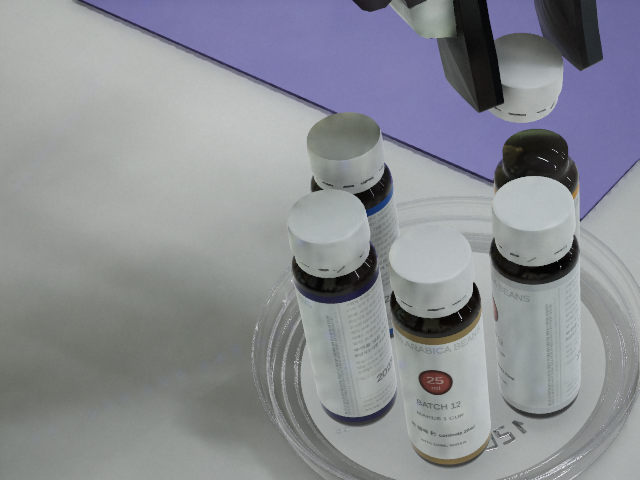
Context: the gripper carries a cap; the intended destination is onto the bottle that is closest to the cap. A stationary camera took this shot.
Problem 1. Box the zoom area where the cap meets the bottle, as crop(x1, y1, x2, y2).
crop(450, 20, 630, 200)
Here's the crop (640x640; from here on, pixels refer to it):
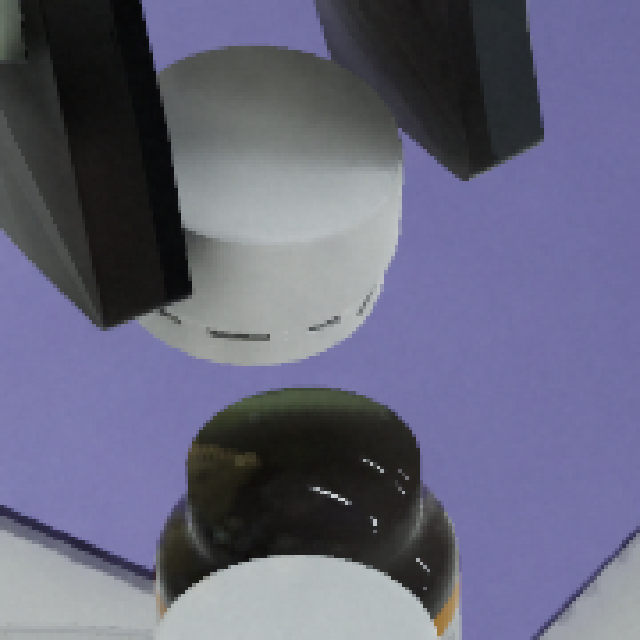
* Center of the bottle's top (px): (302, 461)
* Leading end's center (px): (246, 267)
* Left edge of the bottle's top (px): (185, 467)
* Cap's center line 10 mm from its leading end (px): (256, 174)
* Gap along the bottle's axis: 18.4 mm
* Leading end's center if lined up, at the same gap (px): (296, 280)
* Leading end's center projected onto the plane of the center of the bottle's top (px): (254, 448)

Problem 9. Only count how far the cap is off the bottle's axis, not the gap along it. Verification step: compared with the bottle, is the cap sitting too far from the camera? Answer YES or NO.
YES

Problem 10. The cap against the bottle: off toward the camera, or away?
away

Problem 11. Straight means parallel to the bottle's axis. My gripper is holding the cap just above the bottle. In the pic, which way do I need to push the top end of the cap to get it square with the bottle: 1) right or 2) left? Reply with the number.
2

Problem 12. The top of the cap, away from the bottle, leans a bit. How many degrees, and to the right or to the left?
5.7° to the right

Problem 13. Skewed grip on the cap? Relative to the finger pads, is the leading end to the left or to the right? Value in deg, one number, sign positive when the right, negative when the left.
-4.6

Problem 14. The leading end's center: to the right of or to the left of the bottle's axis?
Left

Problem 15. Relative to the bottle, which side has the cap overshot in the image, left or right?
Left

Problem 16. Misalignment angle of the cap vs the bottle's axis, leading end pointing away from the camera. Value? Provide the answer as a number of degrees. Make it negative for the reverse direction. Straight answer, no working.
7.6

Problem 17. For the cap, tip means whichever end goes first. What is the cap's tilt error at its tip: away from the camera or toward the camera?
The tip is off by 7.6° away from the camera.
